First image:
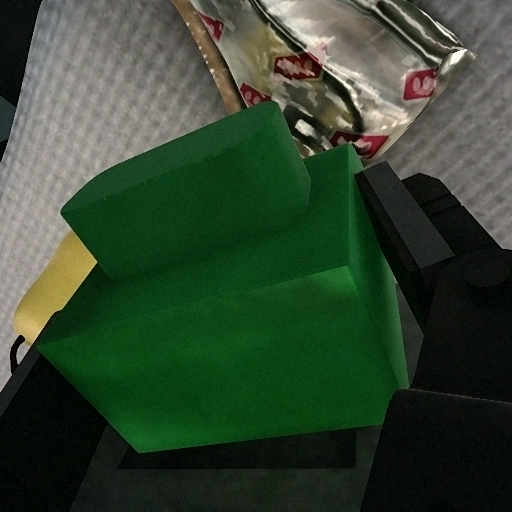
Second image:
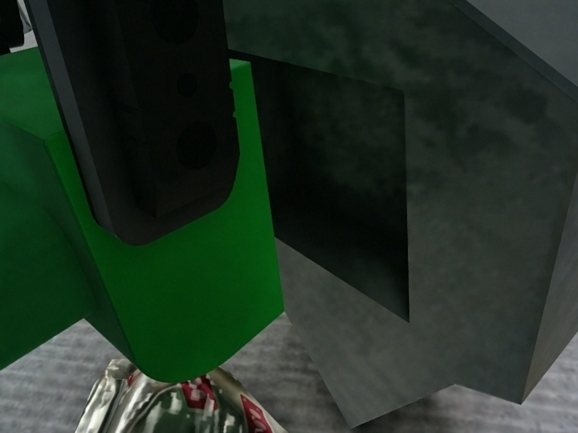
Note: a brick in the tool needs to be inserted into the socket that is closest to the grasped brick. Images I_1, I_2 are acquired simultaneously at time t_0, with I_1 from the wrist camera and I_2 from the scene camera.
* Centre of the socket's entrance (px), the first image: (251, 379)
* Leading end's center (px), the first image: (276, 334)
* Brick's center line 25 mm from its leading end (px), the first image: (234, 261)
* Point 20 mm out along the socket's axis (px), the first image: (232, 329)
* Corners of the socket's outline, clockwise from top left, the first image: (190, 327), (357, 307), (355, 468), (117, 469)
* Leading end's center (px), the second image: (181, 170)
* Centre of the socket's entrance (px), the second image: (304, 179)
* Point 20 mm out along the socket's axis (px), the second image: (244, 218)
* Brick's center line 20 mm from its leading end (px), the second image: (110, 205)
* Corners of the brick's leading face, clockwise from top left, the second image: (81, 34), (251, 62), (285, 311), (143, 227)
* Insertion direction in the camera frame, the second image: [0.74, -0.50, 0.44]
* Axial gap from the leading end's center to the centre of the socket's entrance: 24.7 mm
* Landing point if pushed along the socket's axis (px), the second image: (257, 128)
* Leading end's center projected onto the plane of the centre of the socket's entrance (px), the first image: (299, 401)
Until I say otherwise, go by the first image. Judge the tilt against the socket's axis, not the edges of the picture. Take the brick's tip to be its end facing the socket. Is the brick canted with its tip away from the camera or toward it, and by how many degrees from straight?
Tip away from the camera, 3°
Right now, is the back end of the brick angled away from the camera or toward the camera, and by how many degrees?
Toward the camera, 3 degrees
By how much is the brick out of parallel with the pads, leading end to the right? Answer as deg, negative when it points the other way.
0
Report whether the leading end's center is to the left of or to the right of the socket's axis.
Right
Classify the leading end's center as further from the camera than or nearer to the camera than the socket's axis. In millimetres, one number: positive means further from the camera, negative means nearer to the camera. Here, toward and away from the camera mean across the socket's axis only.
-16.4
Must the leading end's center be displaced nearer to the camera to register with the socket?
No
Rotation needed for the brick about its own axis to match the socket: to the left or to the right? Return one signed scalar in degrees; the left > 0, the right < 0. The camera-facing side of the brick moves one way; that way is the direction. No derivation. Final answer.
0
